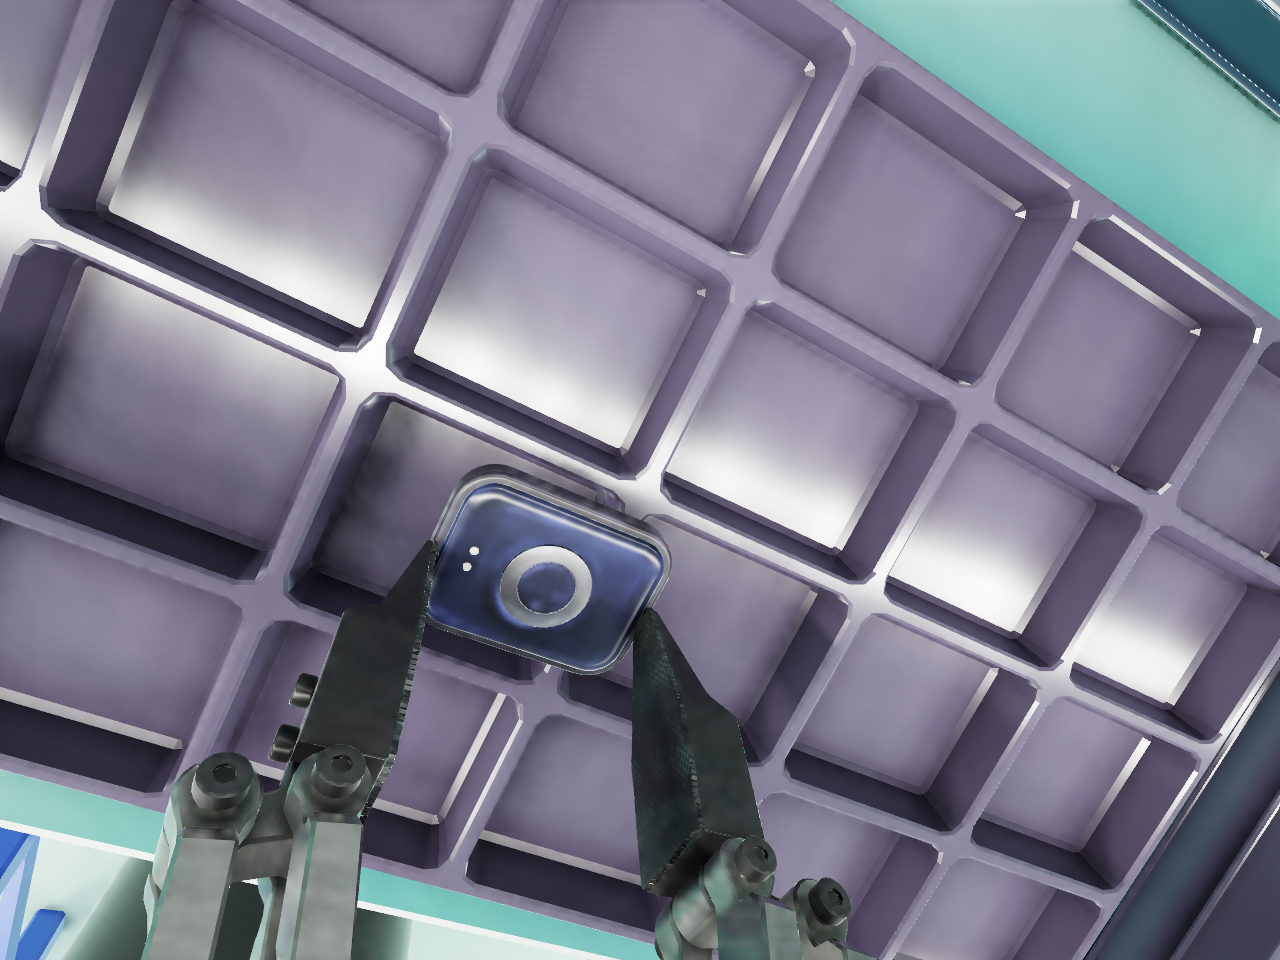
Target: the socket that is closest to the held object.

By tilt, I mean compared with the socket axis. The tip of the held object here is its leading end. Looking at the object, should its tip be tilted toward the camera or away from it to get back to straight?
away

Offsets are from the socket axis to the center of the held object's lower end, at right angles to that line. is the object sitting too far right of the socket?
yes

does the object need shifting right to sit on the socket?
no
